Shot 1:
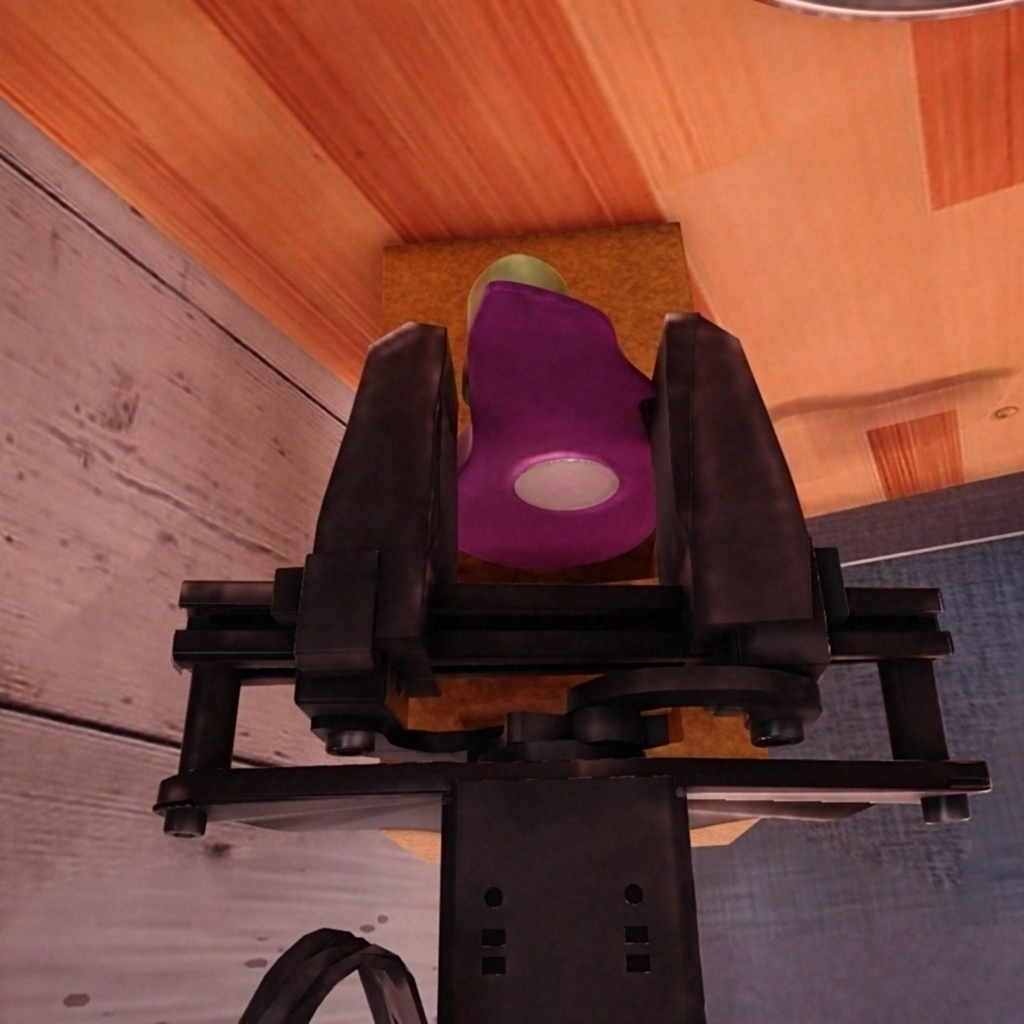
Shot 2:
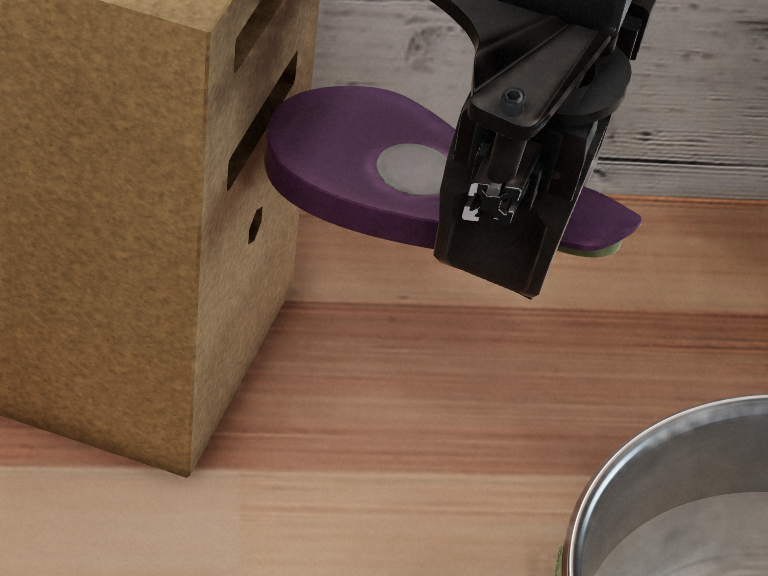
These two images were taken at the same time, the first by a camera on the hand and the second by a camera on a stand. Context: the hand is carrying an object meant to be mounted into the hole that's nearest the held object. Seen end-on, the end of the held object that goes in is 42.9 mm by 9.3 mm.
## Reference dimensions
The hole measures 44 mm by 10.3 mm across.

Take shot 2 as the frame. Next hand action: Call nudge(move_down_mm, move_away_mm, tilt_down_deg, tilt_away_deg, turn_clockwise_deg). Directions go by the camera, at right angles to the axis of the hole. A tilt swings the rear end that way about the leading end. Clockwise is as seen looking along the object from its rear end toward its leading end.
nudge(-1.2, -2.0, 0, -1, -2)
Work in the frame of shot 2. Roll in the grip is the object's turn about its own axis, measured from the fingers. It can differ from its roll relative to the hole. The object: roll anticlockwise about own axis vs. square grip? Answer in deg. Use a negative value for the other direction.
0
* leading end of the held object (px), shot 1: [550, 550]
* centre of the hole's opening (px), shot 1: [554, 563]
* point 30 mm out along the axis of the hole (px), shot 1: [551, 500]
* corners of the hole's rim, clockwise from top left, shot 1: [449, 548], [657, 532], [663, 578], [450, 594]
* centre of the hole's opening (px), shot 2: [263, 119]
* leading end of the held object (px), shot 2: [270, 126]
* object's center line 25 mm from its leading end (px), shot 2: [372, 158]
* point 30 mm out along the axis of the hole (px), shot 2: [386, 156]
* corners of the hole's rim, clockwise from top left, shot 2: [298, 47], [295, 82], [226, 194], [228, 160]
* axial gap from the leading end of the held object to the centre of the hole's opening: 2 mm
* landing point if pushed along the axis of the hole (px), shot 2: [263, 124]
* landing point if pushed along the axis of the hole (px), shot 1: [550, 553]
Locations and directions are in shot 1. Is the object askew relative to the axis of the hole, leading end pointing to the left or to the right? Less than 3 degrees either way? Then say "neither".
neither
